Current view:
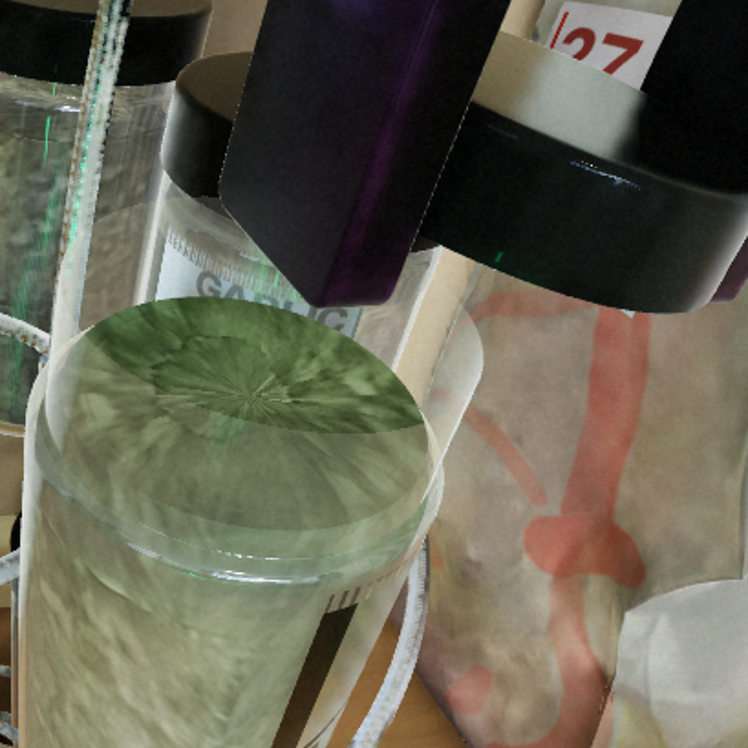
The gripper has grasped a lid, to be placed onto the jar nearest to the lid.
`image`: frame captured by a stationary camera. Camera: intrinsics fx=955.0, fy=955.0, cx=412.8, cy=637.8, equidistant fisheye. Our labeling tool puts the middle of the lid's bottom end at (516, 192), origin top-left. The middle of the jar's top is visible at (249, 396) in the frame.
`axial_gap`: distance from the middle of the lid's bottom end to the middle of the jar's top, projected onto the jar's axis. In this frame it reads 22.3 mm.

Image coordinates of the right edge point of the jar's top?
(428, 458)

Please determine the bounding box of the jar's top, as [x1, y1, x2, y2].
[62, 296, 426, 529]

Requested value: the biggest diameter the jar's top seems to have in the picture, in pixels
374 px

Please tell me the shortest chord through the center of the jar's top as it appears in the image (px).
221 px

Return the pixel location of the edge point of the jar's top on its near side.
(191, 515)

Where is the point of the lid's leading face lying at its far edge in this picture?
(522, 137)

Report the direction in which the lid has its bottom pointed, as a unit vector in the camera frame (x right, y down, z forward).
[-0.33, 0.63, 0.70]

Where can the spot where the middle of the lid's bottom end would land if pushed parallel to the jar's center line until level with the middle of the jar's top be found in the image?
(442, 360)

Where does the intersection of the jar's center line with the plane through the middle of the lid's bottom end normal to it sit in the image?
(309, 194)

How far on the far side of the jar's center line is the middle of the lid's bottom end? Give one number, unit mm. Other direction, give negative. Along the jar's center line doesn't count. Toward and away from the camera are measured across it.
+19.4

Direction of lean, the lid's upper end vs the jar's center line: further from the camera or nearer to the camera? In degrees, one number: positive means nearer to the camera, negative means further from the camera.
-1.1

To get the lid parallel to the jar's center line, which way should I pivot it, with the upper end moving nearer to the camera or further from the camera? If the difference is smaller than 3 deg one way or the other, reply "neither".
neither

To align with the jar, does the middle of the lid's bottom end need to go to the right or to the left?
left

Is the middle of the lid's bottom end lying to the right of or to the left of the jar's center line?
right

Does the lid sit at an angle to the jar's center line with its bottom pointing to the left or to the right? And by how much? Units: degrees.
left, 0.2 deg
